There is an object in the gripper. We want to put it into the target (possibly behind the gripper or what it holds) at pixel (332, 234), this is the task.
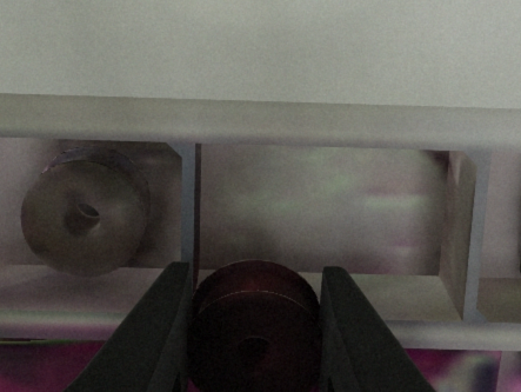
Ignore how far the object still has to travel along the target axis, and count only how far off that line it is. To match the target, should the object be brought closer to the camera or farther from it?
Closer

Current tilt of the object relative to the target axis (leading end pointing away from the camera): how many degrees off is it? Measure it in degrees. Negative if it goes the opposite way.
-6

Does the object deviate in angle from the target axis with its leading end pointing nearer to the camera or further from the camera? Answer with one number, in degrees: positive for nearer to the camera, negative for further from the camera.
6

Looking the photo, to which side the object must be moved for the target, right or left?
Right

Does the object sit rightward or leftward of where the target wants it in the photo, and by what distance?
Leftward, 14 mm
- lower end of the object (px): [254, 316]
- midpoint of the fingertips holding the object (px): [256, 296]
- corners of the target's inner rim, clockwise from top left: [194, 142], [479, 150], [463, 322], [191, 315]
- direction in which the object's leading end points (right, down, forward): [0.00, -0.29, 0.96]
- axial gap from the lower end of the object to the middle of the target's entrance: 4 mm
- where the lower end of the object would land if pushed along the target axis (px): [254, 301]
